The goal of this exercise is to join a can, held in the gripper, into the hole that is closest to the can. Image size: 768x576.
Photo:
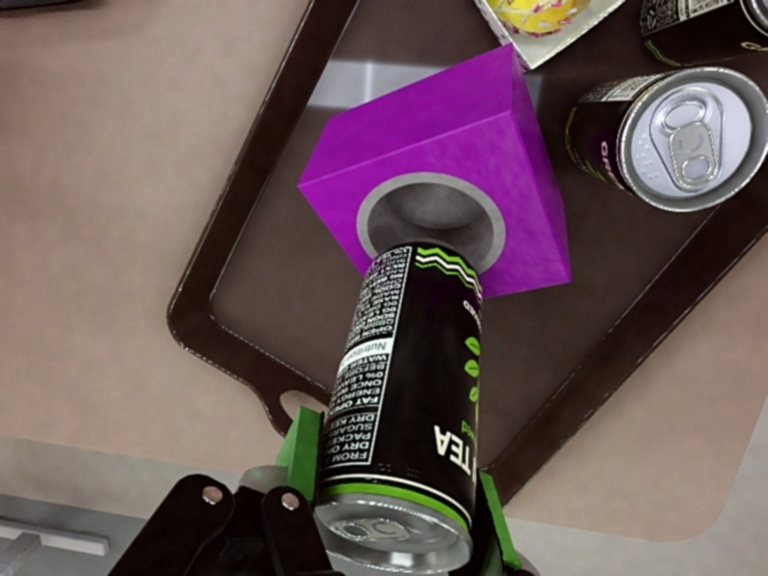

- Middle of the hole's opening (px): (429, 234)
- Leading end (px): (424, 273)
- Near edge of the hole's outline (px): (437, 183)
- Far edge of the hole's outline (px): (422, 277)
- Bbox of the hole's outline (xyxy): [367, 182, 493, 278]
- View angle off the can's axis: 42.5°
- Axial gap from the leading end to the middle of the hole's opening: 4 mm
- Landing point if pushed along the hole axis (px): (425, 268)
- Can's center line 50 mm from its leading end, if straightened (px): (409, 363)
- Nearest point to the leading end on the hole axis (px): (428, 240)
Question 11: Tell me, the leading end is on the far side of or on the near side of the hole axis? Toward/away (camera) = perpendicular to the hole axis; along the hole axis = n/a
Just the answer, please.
Far side
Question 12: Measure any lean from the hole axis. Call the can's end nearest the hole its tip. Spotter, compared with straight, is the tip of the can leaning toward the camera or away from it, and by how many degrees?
Away from the camera, 4.1°
